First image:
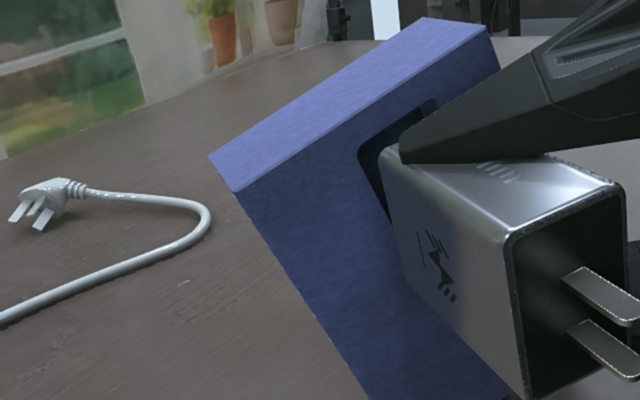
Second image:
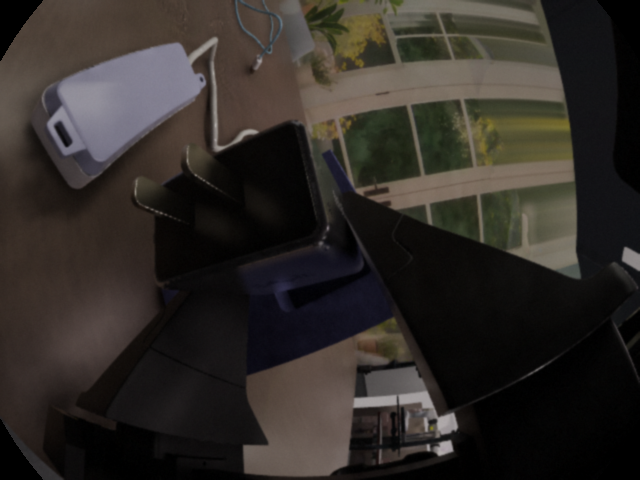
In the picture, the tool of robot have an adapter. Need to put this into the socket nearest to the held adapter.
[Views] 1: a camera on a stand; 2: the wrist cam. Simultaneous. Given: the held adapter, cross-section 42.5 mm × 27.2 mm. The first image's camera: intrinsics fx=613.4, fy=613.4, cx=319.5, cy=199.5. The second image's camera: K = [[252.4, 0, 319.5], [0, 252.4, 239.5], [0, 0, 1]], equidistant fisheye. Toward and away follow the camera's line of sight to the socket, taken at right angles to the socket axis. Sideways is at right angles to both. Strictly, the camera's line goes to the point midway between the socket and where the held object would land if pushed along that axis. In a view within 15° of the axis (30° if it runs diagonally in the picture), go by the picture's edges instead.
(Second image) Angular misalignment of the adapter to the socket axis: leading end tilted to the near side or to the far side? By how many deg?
near side, 1 degree

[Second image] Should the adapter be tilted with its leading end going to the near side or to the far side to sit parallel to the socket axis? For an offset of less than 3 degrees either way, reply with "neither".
neither

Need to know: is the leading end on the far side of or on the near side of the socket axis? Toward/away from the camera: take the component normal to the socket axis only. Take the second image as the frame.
far side

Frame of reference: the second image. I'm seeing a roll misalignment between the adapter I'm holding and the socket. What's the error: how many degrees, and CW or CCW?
12° CW

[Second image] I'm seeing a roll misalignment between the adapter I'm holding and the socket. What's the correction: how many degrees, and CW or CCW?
12° CCW

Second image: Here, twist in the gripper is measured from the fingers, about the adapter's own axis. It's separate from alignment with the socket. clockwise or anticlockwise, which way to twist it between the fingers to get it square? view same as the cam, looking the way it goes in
anticlockwise

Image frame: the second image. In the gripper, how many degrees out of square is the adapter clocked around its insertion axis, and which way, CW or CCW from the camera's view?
5° CW
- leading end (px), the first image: [436, 204]
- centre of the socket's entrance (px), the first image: [425, 184]
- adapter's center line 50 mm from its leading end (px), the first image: [567, 297]
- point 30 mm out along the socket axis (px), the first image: [487, 222]
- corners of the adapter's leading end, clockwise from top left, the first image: [373, 151], [468, 112], [490, 250], [406, 289]
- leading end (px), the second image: [302, 250]
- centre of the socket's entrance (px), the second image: [313, 263]
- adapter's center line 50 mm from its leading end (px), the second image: [221, 208]
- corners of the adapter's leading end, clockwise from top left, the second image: [250, 232], [347, 201], [366, 270], [260, 296]
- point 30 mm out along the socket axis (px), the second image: [287, 253]
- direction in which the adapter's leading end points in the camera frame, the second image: [0.27, 0.21, 0.94]
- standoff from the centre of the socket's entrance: 12.6 mm
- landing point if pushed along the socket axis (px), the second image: [312, 254]
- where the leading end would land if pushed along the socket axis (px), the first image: [413, 189]
